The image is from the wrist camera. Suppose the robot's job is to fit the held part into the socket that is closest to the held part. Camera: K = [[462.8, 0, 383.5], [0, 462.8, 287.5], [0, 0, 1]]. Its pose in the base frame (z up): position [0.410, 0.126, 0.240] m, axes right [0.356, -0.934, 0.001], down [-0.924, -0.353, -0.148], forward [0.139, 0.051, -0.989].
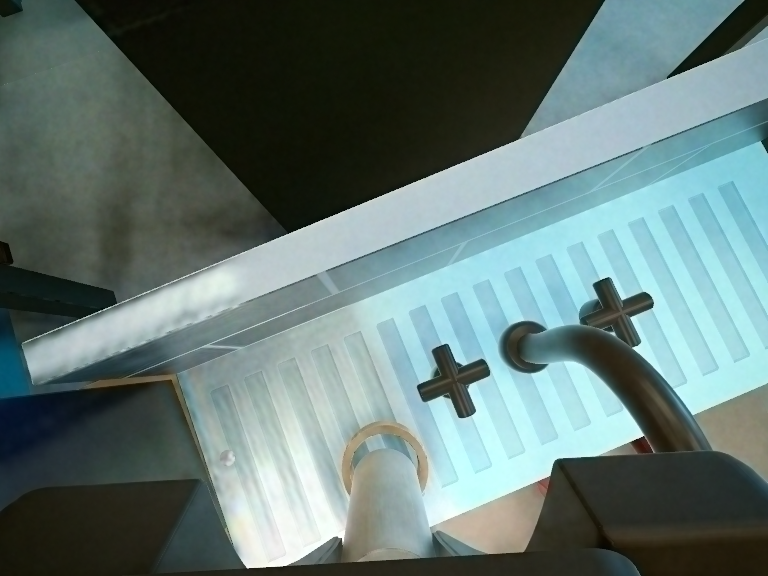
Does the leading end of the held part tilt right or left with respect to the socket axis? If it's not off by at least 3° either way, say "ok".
ok
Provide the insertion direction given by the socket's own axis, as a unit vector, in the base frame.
[0.00, 0.00, -1.00]
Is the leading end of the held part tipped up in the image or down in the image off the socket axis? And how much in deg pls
Up, 5.9°
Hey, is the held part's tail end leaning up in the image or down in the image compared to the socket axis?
Down
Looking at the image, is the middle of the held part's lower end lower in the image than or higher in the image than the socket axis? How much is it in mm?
Lower, 4 mm
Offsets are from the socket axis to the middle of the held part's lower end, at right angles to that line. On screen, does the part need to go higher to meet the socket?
Yes
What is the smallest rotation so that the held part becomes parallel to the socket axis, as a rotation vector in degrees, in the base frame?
[-3, 5, 0]
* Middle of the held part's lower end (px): (385, 480)
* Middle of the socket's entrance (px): (385, 469)
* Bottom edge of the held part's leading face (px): (385, 513)
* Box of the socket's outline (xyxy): [350, 433, 420, 506]
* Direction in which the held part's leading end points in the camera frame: [-0.01, 0.05, 1.00]
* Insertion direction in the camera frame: [0.00, 0.15, 0.99]
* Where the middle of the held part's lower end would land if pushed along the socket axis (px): (385, 477)
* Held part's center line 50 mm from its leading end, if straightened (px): (385, 519)
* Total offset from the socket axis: 4 mm
